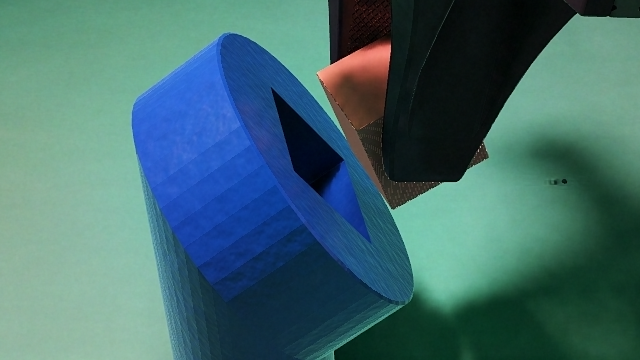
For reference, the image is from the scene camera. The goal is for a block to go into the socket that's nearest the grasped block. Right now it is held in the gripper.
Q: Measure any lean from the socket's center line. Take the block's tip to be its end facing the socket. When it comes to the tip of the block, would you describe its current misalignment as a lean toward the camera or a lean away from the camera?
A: Toward
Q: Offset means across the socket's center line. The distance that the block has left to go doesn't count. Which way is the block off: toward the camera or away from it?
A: Away from the camera, 3.3 mm.
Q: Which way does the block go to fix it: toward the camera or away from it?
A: Toward the camera, 3.3 mm.
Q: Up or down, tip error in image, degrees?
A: Up 6°
